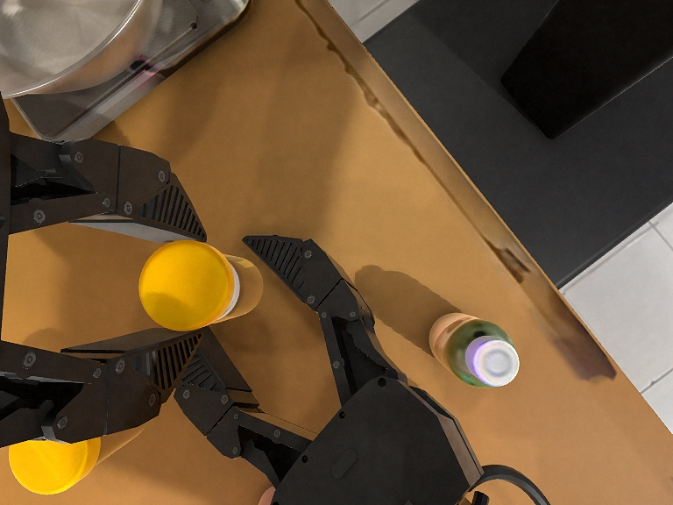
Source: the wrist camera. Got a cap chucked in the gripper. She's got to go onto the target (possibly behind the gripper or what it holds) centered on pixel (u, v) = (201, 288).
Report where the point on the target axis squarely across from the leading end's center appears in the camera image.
(191, 288)
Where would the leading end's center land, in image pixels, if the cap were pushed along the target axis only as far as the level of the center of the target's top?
(202, 284)
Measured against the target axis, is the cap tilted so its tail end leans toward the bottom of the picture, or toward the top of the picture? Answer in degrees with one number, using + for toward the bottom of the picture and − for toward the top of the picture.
-1
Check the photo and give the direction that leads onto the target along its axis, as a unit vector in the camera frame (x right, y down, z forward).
[0.04, 0.07, 1.00]
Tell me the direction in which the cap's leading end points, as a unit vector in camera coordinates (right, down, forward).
[0.01, 0.09, 1.00]
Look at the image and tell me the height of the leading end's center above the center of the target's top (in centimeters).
1.3 cm
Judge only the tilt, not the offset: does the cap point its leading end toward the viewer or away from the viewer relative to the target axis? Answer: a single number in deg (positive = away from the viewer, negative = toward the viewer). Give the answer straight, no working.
2
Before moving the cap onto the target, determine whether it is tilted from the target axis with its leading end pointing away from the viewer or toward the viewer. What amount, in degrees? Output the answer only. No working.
away, 2 degrees
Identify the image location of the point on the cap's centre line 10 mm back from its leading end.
(184, 284)
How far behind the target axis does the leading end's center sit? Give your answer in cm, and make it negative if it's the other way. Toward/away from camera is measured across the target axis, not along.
-0.1
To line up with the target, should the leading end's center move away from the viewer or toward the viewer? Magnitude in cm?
away, 0.1 cm
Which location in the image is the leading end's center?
(192, 285)
